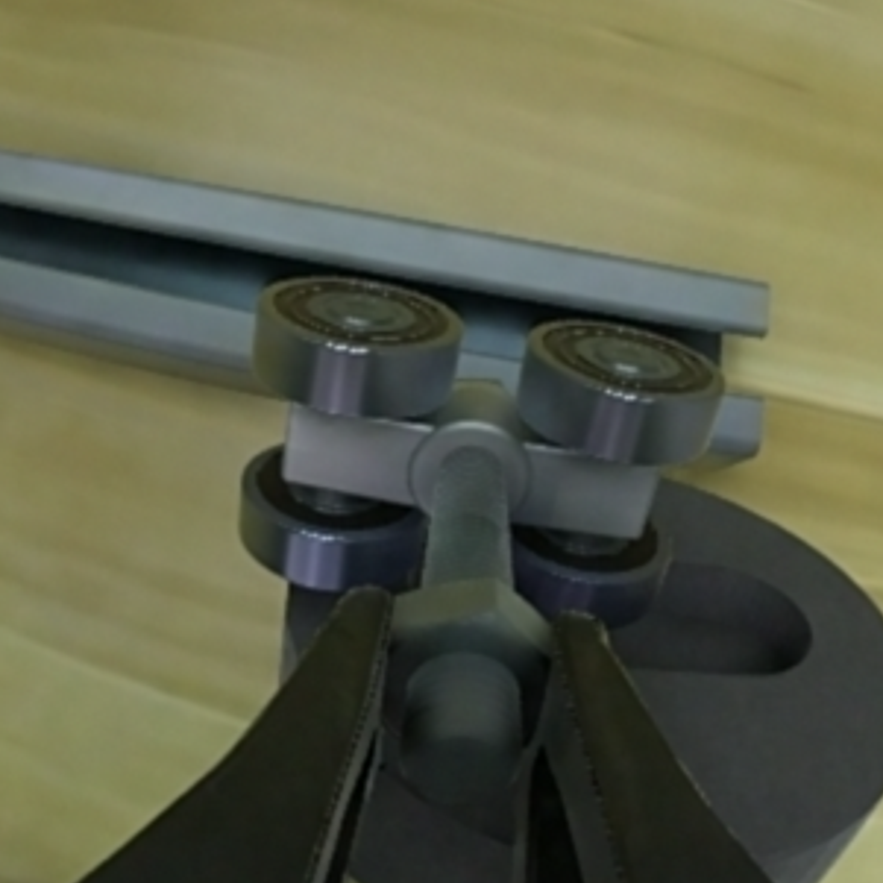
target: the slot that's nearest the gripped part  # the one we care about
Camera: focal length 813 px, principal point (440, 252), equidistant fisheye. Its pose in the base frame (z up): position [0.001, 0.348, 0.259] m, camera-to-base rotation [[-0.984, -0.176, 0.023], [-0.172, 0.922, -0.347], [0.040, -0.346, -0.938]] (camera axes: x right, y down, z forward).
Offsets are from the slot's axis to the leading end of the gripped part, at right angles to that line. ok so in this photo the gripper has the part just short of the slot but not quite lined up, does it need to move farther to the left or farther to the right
farther to the right
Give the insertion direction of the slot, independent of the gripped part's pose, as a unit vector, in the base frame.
[0.00, 0.83, -0.56]
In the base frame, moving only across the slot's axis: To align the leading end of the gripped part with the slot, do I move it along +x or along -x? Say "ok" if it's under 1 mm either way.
-x
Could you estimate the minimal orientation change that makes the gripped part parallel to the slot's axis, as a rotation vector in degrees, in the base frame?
[0, 0, 0]
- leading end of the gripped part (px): (449, 558)
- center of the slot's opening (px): (619, 605)
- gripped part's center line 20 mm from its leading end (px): (468, 469)
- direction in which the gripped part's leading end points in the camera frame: [-0.17, 0.96, 0.24]
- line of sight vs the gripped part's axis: 55°
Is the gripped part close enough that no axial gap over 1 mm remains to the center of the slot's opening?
no
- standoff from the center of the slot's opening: 4 mm
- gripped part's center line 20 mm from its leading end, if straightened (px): (468, 469)
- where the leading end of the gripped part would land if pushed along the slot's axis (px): (445, 574)
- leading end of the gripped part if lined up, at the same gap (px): (624, 591)
